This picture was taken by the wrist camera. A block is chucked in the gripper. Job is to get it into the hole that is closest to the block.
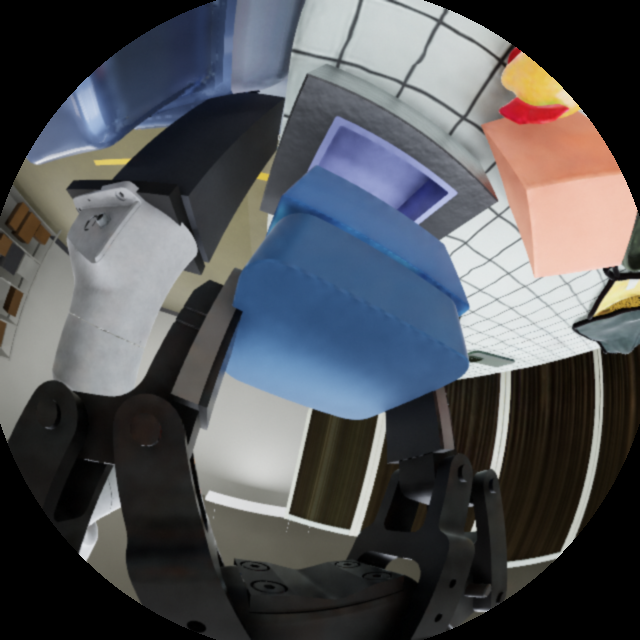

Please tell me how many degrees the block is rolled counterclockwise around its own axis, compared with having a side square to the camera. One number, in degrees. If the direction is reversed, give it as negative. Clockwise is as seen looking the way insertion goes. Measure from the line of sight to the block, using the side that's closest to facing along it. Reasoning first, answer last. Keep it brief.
Across its leading end, its midline runs from (285, 226) to (402, 288)
Square to the camera, that would run from (281, 248) to (414, 271)
So it's rolled about 22° clockwise
=> -22
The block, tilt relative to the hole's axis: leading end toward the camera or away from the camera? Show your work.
If it were straight, the block would be seen about 54° from end-on
It's seen about 33° from end-on
Its rear end leans 54 - 33 = 21° toward the camera, so its leading end points away from the camera
=> away
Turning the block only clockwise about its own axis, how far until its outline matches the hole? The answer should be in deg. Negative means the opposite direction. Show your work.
Across its leading end, its midline runs from (285, 226) to (402, 288)
Matched to the hole, that would run from (286, 225) to (401, 289)
So it's rolled about 1° counterclockwise
=> +1
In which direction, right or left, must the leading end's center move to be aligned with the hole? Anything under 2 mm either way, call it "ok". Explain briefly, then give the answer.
Leading end at (348, 257), hole at (367, 197)
Gap along the axis ≈ 45.3 mm
Pushed straight in, it lands at (359, 195)
Its miss has a component of 8.4 px left
Scale that way ≈ 1.79 px/mm
Offset = 8.4 / 1.79 = 4.7 mm
=> right
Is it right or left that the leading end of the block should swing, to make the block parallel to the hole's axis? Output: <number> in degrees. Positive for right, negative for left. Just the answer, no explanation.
+1
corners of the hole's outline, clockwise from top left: (340, 124), (449, 193), (382, 247), (296, 208)
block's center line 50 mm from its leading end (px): (331, 352)
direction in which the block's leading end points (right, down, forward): [0.18, -0.74, 0.65]
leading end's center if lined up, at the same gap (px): (358, 259)
